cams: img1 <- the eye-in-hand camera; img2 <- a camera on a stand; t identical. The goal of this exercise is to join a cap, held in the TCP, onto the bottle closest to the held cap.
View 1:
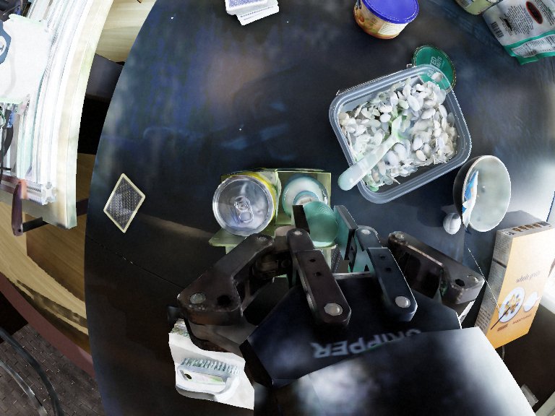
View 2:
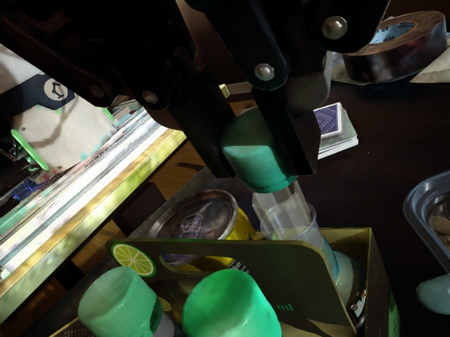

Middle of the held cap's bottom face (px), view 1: [315, 216]
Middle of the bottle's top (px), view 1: [310, 214]
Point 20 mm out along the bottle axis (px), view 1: [312, 220]
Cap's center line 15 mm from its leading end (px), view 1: [319, 226]
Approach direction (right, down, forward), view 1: [0.05, -0.20, 0.98]
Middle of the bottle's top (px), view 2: [274, 192]
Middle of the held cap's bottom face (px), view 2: [271, 167]
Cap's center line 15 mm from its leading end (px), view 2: [257, 140]
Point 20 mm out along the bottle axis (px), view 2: [255, 153]
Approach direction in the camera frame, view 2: [0.42, 0.78, 0.46]
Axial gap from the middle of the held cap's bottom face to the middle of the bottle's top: 12 mm
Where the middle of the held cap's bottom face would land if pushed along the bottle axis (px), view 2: [282, 190]
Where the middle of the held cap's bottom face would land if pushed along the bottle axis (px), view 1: [314, 213]

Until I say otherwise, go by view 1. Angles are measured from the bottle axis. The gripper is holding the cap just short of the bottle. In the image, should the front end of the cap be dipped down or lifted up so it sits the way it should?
down

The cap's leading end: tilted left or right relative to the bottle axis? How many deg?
4.0 degrees left

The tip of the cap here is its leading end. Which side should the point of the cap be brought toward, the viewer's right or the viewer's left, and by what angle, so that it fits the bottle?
The viewer's right, 4.0°

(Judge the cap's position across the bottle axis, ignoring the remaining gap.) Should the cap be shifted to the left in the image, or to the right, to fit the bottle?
It should be shifted to the left.

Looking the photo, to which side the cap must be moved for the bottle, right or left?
Left

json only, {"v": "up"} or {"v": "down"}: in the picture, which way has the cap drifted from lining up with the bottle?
{"v": "up"}
